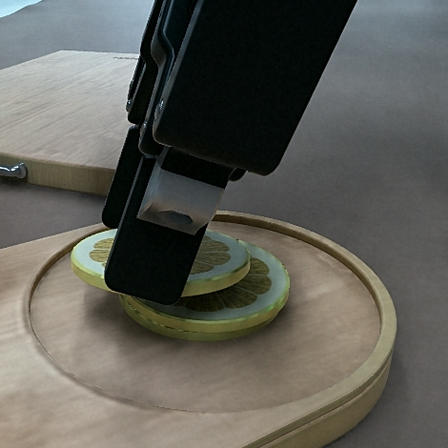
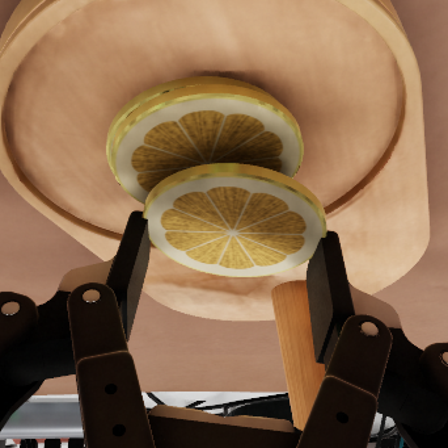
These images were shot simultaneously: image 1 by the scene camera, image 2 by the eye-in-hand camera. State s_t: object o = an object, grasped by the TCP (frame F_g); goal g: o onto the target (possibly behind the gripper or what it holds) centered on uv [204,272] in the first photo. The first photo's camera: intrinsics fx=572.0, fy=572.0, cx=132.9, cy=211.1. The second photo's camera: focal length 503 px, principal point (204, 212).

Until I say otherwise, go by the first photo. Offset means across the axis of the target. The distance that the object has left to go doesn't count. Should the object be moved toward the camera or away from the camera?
away from the camera

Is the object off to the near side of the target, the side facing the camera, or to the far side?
near

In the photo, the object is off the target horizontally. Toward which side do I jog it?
The right side

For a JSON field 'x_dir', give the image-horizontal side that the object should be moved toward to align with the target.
right

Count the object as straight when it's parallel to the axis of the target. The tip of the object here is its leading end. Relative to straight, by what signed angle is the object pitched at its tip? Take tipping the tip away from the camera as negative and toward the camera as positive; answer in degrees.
+10.0°
